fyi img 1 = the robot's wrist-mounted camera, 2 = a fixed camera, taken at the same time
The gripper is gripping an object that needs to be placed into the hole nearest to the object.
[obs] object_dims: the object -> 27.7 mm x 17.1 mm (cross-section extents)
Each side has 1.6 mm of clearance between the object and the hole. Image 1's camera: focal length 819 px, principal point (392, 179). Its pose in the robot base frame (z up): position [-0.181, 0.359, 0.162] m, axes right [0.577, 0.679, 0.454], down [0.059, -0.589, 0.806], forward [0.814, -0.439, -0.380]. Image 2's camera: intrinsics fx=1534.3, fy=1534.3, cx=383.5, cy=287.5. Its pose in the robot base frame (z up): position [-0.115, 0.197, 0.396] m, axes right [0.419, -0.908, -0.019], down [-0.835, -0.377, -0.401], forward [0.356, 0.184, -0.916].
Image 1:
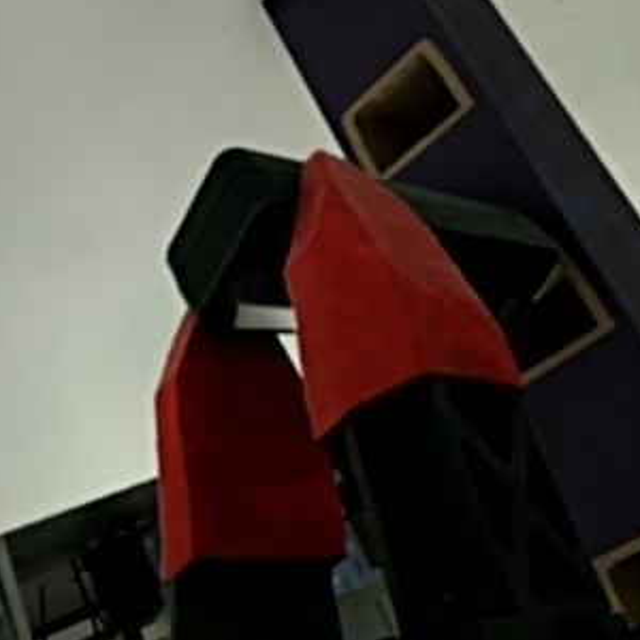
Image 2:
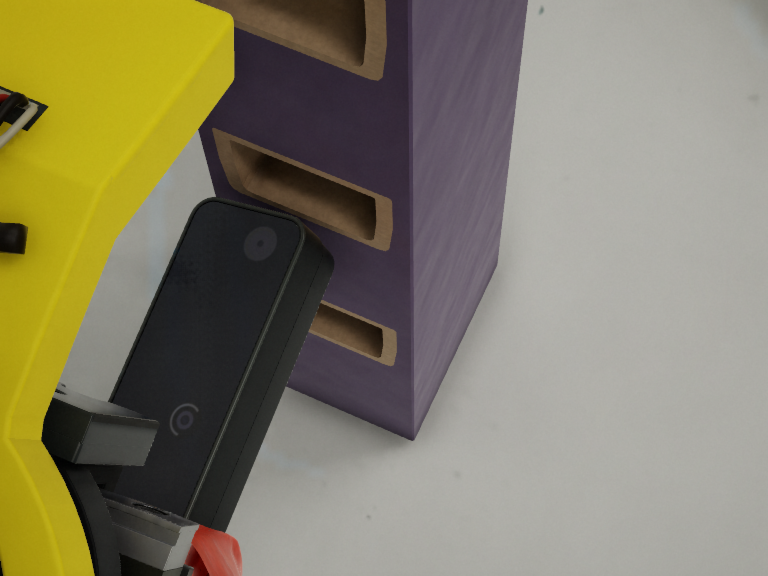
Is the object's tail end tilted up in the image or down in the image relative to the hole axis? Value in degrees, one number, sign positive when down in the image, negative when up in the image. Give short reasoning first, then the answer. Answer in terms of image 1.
Leading end at (514, 273)
50 mm back along its center line: (369, 254)
If it were straight, that would be at (394, 282)
The difference has a component of 32.4 px up in the image
At about 5.2 px/mm, that's 32.4 / 5.2 = 6.2 mm
Its tail end leans asin(6.2 / 50) = 7° that way, so its leading end points down in the image
Final answer: -7

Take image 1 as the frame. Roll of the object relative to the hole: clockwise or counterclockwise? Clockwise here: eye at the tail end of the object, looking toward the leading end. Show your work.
Across its leading end, its midline runs from (486, 313) to (542, 232)
Matched to the hole, that would run from (478, 300) to (552, 244)
So it's rolled about 19° counterclockwise
Final answer: Counterclockwise

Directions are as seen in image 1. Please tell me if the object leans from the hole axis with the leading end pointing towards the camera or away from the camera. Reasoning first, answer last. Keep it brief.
If it were straight, the object would be seen about 27° from end-on
It's seen about 34° from end-on
Its tail end leans 34 - 27 = 7° away from the camera, so its leading end points towards the camera
Final answer: Towards

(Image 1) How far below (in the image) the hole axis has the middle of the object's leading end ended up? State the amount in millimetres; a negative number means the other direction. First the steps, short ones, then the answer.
Leading end at (514, 273), hole at (525, 321)
Gap along the axis ≈ 4.2 mm
Pushed straight in, it lands at (521, 273)
Its miss has a component of 48.2 px up in the image
Scale that way ≈ 4.16 px/mm
Offset = 48.2 / 4.16 = 11.6 mm
Final answer: -11.6

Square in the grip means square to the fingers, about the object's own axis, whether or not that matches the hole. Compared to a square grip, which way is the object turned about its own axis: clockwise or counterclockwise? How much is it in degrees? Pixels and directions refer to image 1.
Counterclockwise, 18 deg
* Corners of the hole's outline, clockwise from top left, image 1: (459, 317), (551, 251), (598, 325), (499, 389)
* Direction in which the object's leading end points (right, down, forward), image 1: [0.67, 0.16, 0.72]
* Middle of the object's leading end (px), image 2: (273, 222)
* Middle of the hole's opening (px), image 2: (305, 192)
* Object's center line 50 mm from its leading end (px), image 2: (175, 452)
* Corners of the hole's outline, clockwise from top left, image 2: (229, 139), (375, 198), (377, 244), (240, 188)
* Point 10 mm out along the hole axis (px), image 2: (282, 234)
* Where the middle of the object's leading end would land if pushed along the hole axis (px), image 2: (282, 205)

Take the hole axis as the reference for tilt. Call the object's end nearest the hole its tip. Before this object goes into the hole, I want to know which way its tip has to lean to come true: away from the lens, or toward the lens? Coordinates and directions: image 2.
Away from the lens
